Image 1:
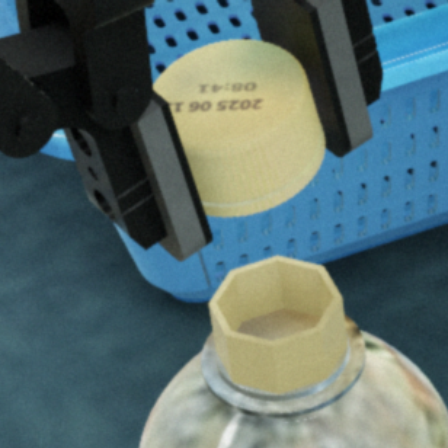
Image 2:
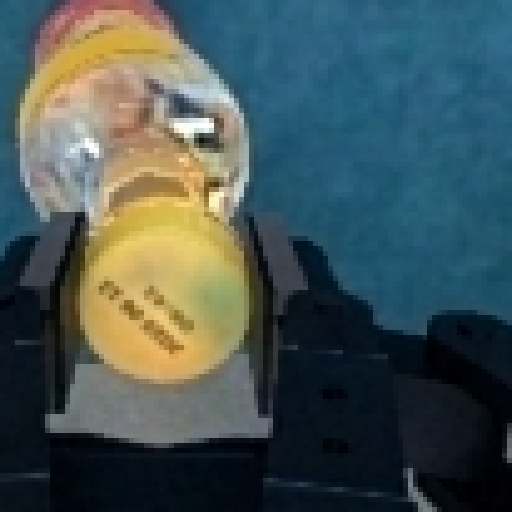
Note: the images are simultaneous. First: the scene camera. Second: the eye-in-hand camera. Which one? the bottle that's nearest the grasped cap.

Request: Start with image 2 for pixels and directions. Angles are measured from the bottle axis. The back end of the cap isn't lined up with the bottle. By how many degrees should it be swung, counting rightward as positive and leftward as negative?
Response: +7°
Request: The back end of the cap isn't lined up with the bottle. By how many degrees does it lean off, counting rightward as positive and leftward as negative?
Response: -7°
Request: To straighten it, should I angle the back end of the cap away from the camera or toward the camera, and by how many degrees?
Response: Away from the camera, 2 degrees
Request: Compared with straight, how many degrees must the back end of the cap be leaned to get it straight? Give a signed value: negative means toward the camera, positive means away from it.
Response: +2°
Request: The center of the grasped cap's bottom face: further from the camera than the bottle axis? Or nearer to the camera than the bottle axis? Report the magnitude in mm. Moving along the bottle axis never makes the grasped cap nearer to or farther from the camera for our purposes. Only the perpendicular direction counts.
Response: 2.9 mm nearer
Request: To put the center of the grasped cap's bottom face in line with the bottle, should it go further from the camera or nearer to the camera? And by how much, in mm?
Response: 2.9 mm further
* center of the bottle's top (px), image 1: (275, 300)
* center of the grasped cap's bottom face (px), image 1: (243, 157)
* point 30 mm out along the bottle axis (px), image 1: (258, 181)
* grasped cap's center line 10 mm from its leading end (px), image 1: (232, 119)
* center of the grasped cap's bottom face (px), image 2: (164, 269)
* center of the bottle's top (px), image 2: (151, 217)
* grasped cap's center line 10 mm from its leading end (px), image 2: (163, 293)
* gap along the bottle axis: 34.4 mm
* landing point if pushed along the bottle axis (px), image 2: (147, 206)
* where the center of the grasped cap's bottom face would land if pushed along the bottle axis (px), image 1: (263, 294)
